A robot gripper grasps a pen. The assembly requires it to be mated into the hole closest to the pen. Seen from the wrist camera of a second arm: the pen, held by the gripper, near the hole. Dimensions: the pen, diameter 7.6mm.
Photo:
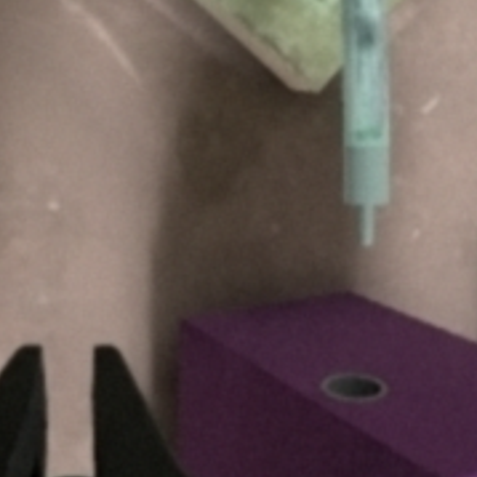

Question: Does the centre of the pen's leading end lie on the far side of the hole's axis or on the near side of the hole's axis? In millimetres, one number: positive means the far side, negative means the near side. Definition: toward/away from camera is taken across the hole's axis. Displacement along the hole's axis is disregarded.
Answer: 0.1
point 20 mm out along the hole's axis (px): (363, 276)
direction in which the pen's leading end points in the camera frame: [0.01, 1.00, 0.07]
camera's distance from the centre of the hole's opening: 14.1 cm
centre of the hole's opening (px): (354, 387)
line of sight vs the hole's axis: 67.0°
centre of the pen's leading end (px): (366, 246)
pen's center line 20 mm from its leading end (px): (366, 125)

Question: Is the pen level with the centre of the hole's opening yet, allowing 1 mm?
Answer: no
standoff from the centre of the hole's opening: 25.3 mm

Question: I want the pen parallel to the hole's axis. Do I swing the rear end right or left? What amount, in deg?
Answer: right, 2.3°

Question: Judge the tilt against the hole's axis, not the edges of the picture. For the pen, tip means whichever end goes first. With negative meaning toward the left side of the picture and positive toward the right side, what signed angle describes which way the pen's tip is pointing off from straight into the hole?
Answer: +2.3°

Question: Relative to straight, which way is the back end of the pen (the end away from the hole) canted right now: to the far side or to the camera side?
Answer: Far side
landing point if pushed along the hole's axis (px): (355, 386)
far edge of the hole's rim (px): (355, 376)
